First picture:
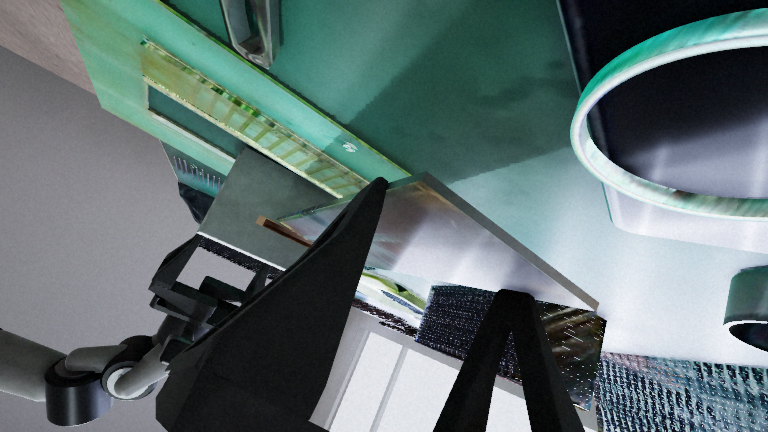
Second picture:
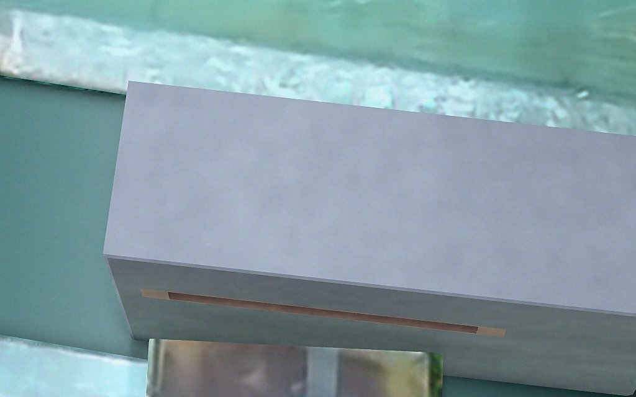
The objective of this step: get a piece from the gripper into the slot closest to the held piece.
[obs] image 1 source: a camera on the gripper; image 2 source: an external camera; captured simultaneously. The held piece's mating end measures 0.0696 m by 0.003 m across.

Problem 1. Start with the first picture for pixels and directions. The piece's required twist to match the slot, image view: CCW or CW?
CCW
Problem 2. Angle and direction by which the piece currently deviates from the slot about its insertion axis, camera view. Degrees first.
7° clockwise
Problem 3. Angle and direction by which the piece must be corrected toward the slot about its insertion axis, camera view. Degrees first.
7° counterclockwise
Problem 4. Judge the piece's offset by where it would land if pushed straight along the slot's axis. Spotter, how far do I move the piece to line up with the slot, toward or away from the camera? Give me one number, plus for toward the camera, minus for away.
+5.8 mm
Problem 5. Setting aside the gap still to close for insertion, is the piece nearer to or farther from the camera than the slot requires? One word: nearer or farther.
farther
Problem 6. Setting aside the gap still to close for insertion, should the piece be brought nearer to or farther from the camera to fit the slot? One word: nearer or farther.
nearer
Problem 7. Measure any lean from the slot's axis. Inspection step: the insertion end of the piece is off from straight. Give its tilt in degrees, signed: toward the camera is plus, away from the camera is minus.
-5°
